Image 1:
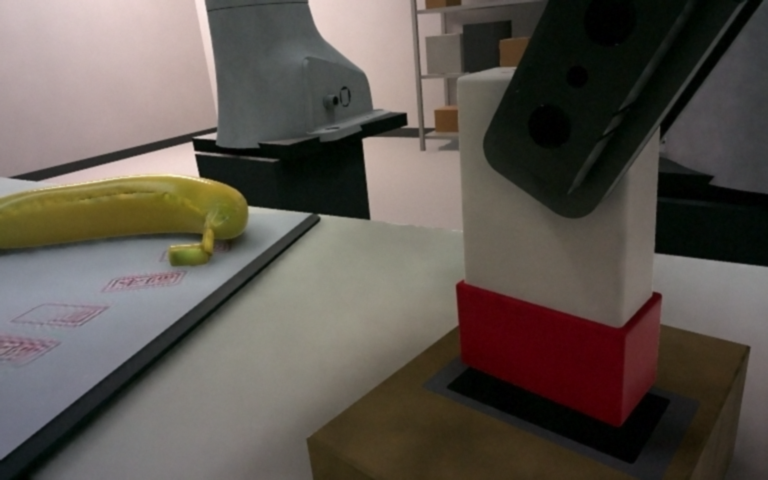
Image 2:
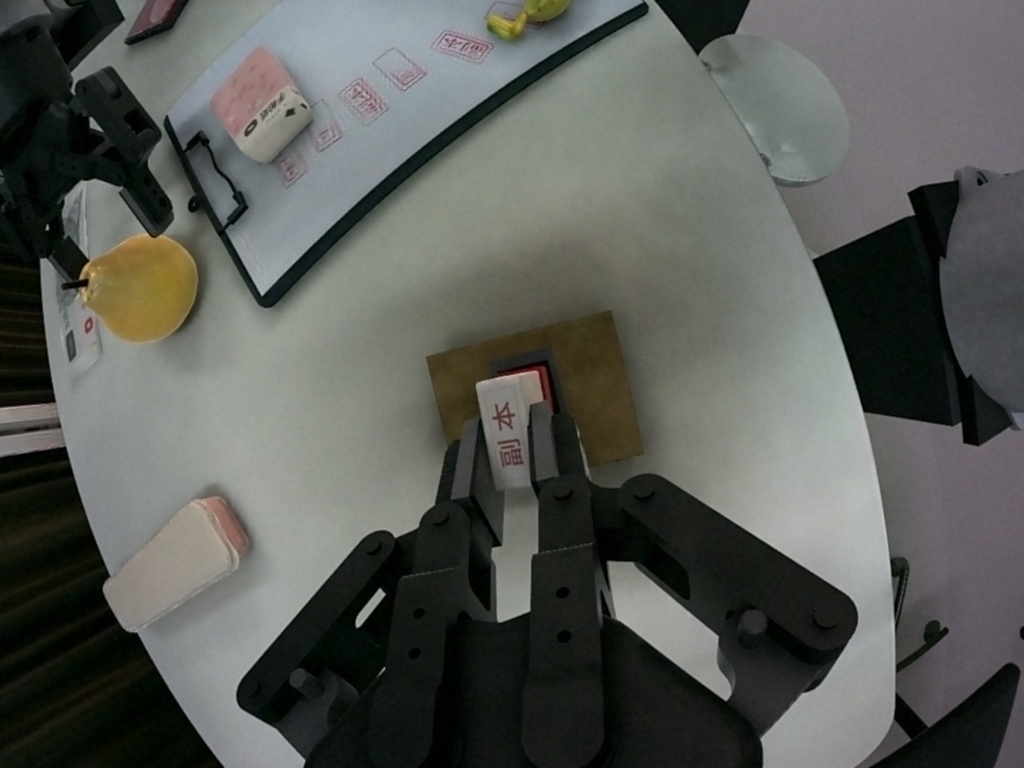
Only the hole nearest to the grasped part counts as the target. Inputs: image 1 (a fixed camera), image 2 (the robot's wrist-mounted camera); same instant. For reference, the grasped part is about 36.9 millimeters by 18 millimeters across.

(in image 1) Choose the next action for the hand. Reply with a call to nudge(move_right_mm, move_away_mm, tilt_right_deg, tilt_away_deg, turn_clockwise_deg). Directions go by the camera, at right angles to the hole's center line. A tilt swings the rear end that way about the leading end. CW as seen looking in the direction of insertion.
nudge(0.1, -0.2, 1, 2, -3)
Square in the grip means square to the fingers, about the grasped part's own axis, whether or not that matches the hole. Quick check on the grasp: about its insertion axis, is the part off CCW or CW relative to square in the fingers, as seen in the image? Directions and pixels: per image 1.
CW
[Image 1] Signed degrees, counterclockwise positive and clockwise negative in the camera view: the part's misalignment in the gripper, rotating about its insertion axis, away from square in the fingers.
-5°
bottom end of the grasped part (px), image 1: (552, 371)
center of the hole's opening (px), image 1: (553, 393)
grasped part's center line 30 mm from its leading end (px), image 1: (552, 245)
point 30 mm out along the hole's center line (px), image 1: (555, 269)
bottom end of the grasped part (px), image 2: (532, 412)
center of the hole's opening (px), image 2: (533, 412)
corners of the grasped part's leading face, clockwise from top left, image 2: (504, 373), (545, 366), (560, 451), (519, 457)
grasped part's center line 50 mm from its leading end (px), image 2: (514, 428)
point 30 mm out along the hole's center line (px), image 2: (527, 419)
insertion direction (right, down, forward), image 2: [0.12, -0.03, 0.99]
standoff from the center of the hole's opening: 5.5 mm
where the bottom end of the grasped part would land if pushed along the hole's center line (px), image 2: (533, 411)
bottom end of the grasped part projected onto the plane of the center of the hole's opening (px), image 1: (552, 393)
